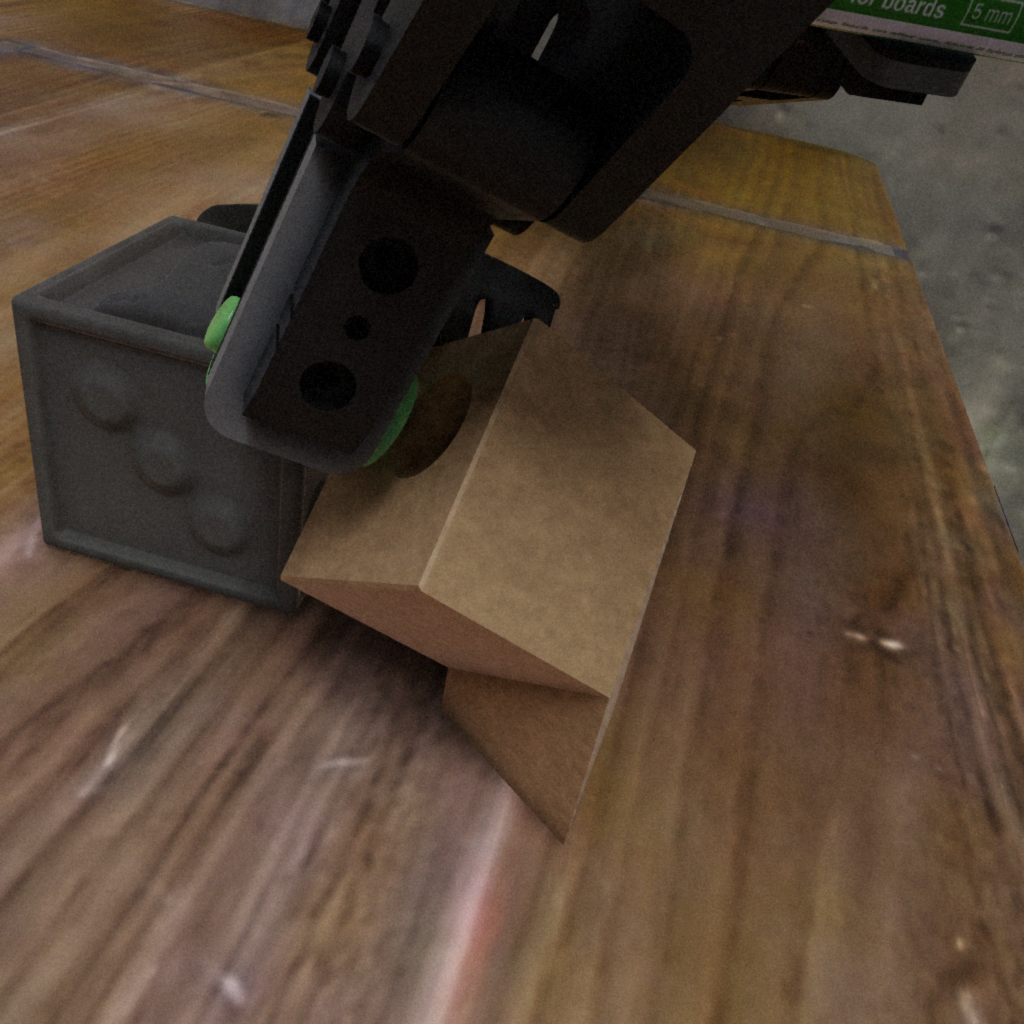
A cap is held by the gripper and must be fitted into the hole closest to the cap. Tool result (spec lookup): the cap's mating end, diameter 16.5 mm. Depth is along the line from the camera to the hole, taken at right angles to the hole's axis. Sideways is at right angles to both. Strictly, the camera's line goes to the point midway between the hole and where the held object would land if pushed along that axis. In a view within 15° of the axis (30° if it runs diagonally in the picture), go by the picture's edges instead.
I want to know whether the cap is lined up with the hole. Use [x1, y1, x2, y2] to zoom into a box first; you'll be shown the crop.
[170, 260, 540, 630]
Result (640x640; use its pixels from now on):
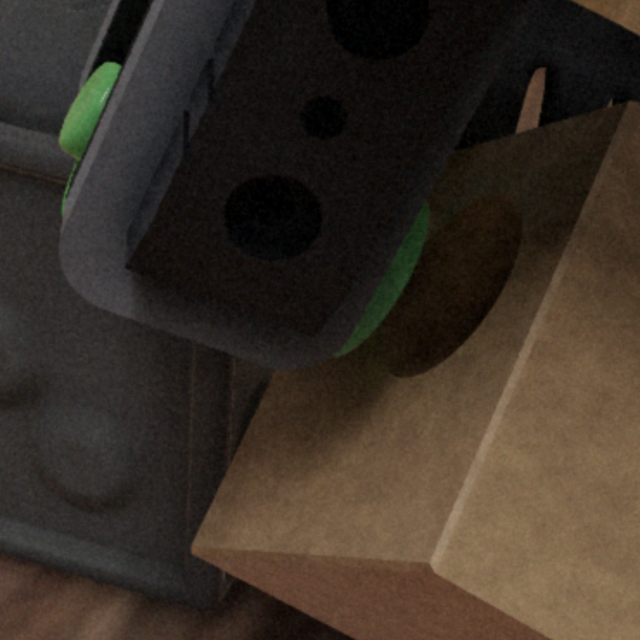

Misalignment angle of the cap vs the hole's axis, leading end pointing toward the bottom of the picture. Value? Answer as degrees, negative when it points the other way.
-3

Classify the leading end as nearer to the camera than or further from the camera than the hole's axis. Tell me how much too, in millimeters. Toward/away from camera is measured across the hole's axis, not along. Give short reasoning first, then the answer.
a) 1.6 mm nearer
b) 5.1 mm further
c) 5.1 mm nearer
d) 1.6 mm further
Leading end at (374, 275), hole at (449, 284)
Gap along the axis ≈ 3.8 mm
Pushed straight in, it lands at (409, 298)
Its miss has a component of 25.8 px further from the camera
Scale that way ≈ 5.05 px/mm
Offset = 25.8 / 5.05 = 5.1 mm
=> b

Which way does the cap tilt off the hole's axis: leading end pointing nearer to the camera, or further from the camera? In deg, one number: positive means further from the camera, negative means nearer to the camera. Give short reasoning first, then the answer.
Leading end at (374, 275)
20 mm back along its center line: (163, 150)
If it were straight, that would be at (174, 139)
The difference has a component of 3.6 px further from the camera
At about 3.48 px/mm, that's 3.6 / 3.48 = 1.0 mm
Its tail end leans asin(1.0 / 20) = 3° that way, so its leading end points nearer to the camera
=> -3

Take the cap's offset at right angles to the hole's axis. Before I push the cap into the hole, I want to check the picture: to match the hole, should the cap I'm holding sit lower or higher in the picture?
higher

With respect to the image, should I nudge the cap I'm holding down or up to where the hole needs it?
up
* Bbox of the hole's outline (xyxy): [380, 194, 522, 377]
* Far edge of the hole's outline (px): (413, 261)
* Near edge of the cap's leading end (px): (402, 295)
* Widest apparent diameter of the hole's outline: 213 px
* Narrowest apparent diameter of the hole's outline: 91 px
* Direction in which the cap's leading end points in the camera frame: [0.76, 0.44, 0.48]
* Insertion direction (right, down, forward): [0.70, 0.47, 0.53]
